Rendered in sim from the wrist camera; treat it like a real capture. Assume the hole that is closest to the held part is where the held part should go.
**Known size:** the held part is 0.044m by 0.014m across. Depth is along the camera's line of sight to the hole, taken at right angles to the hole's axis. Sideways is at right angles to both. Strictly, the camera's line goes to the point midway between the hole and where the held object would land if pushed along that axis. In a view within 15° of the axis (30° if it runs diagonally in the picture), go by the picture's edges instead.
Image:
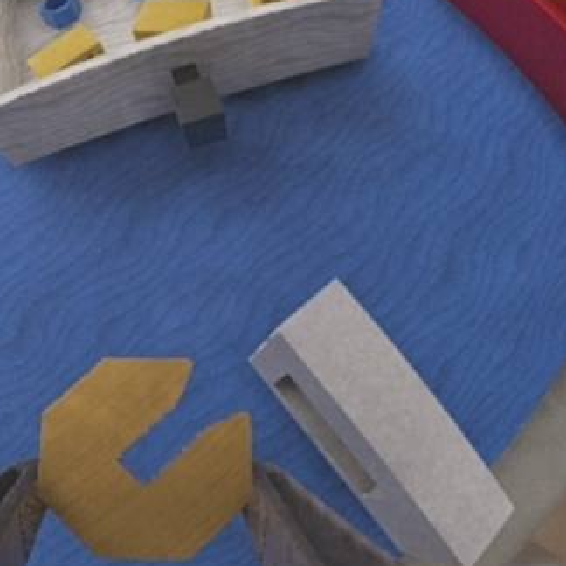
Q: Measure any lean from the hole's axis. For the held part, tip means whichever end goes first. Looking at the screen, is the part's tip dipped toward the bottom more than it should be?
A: No
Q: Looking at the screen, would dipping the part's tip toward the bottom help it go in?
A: Yes
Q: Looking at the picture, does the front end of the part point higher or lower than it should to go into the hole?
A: higher
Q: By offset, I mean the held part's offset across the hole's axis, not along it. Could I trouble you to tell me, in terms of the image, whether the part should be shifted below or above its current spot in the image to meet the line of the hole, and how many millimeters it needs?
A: Below, 29 mm
